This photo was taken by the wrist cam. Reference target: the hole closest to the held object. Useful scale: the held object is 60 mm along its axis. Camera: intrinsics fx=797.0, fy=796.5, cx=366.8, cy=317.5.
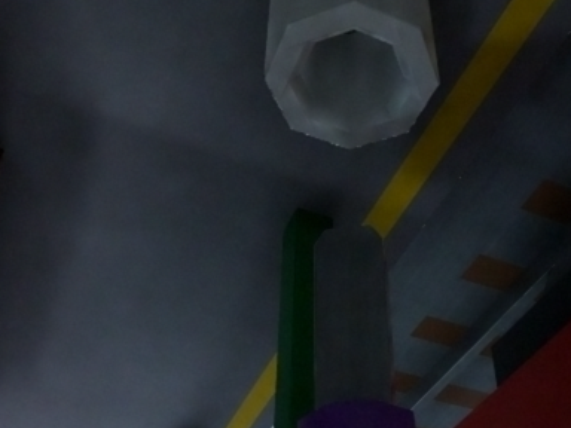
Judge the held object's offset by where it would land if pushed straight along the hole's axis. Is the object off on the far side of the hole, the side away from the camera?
Yes
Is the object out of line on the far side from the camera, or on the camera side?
On the far side from the camera, 5 mm.
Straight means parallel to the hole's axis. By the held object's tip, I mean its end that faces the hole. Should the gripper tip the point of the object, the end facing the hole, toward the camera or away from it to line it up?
Away from it
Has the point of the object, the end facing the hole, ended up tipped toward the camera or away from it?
Toward the camera
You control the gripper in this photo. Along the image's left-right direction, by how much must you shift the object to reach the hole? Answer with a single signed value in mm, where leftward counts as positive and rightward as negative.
-1 mm
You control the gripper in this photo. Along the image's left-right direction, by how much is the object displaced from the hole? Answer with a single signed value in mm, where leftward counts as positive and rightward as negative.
+1 mm
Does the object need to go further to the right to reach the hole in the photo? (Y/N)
Y
